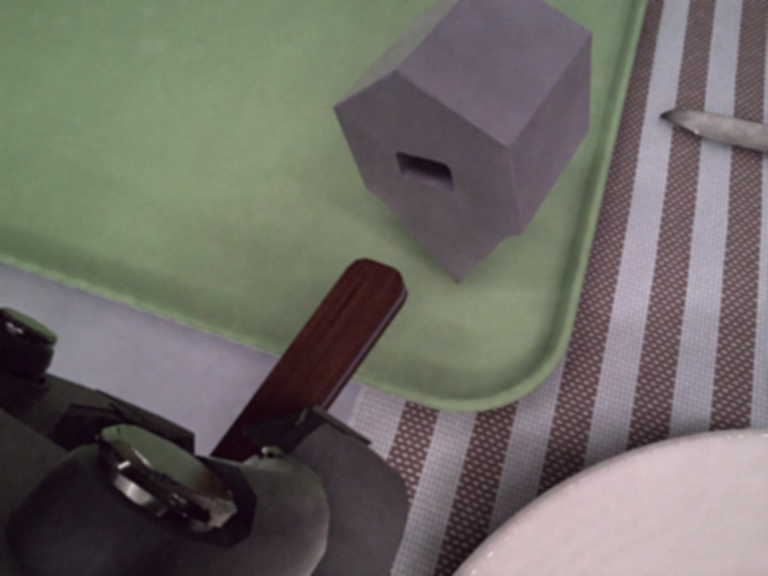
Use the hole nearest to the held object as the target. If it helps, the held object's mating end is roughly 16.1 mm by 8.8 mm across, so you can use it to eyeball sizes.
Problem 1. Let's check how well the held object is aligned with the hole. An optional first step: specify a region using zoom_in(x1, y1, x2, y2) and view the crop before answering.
zoom_in(130, 80, 570, 520)
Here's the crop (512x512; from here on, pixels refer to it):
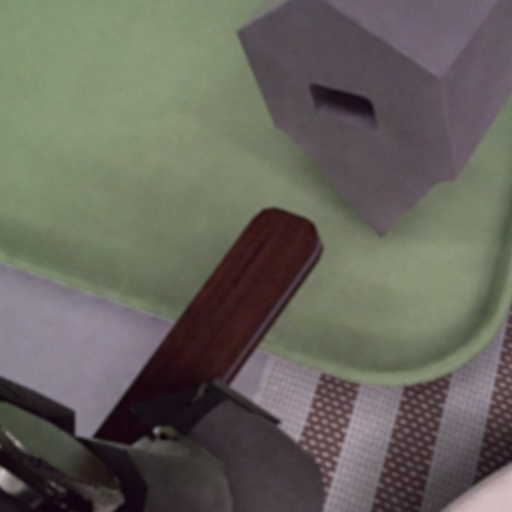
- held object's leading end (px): (297, 222)
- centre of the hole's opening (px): (342, 106)
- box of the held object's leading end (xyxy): [267, 201, 328, 243]
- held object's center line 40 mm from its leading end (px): (185, 379)
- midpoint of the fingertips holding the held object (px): (85, 509)
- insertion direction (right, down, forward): [0.55, -0.75, 0.36]
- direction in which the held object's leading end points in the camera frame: [0.54, -0.76, 0.37]
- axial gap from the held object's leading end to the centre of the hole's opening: 29.6 mm
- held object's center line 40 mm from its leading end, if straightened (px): (181, 377)
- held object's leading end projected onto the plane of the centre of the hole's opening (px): (369, 127)

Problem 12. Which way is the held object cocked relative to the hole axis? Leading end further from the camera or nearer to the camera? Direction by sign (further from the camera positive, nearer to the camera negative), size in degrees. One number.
1

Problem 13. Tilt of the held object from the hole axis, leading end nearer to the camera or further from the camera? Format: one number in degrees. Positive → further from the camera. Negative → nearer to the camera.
1

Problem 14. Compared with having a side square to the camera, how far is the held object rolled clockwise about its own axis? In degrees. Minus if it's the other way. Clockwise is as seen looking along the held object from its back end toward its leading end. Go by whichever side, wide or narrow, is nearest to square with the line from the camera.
-34

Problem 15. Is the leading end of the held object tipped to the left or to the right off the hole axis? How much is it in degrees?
left, 1 degree
